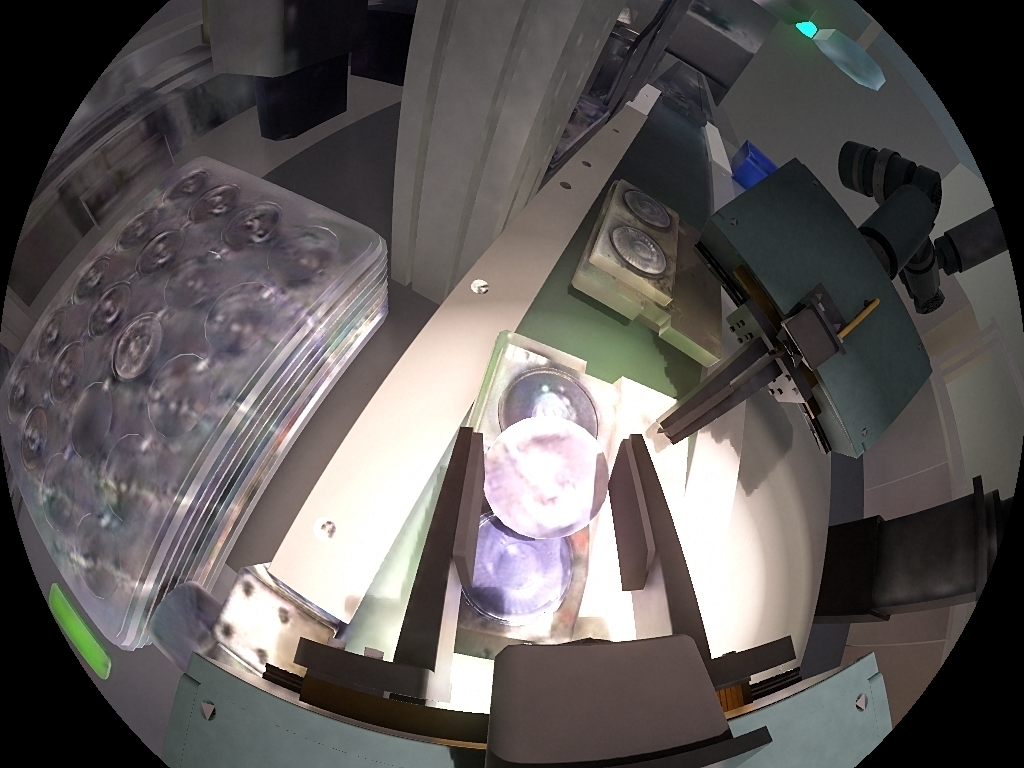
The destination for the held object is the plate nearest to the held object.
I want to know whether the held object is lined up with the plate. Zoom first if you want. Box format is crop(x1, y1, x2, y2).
crop(210, 138, 840, 768)
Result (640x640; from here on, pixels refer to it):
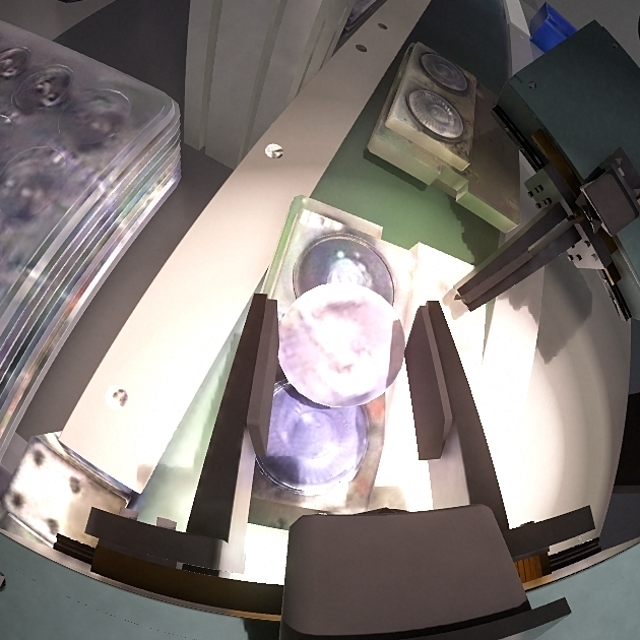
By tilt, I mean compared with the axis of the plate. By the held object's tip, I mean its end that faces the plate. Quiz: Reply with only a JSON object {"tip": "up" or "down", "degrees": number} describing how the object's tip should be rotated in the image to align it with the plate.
{"tip": "up", "degrees": 8}
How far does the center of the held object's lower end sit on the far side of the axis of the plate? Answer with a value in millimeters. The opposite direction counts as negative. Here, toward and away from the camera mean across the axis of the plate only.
-3.5
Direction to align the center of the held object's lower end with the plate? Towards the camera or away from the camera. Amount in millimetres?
away, 3.5 mm
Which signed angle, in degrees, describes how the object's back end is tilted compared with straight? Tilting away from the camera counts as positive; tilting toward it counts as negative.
-15°
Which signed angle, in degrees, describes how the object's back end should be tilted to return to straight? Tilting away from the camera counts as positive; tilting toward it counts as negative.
+15°
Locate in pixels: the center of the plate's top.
(333, 358)
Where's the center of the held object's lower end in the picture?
(342, 343)
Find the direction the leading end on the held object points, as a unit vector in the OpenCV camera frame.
[0.01, 0.44, 0.90]
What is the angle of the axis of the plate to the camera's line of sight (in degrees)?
21°
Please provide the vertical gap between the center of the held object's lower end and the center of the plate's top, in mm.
22.6 mm
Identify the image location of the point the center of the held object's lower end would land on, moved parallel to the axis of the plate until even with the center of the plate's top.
(321, 351)
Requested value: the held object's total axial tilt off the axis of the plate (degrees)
17°
